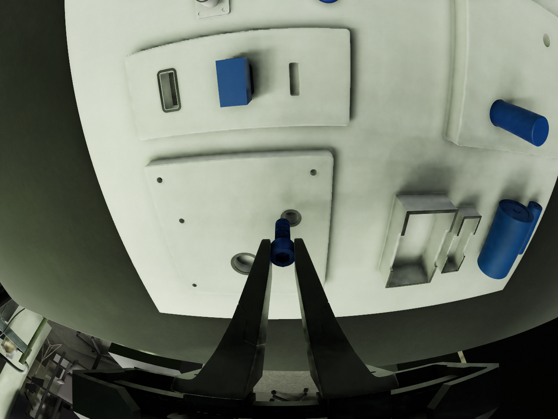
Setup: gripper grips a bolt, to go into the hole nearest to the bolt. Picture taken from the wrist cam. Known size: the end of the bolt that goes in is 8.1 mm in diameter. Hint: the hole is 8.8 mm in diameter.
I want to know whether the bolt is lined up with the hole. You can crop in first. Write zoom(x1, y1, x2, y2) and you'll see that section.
zoom(250, 180, 350, 280)
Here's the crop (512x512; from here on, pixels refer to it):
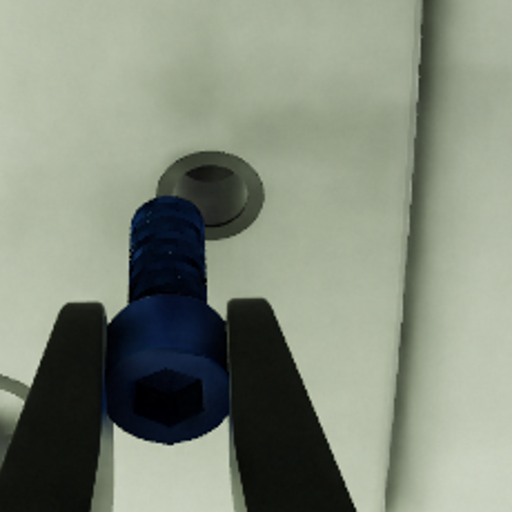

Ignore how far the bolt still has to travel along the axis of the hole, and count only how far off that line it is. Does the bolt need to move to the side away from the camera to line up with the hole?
Yes

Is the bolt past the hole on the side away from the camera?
No

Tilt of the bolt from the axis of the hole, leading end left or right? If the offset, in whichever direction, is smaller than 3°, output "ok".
ok
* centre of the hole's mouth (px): (210, 196)
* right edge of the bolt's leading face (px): (204, 222)
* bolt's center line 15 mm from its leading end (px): (167, 308)
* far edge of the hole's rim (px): (209, 227)
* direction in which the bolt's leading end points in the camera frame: [0.01, -0.53, 0.85]
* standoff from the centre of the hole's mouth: 0.0091 m
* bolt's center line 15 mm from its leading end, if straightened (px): (165, 308)
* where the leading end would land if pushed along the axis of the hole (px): (168, 178)
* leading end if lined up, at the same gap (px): (211, 242)
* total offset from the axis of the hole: 0.0055 m
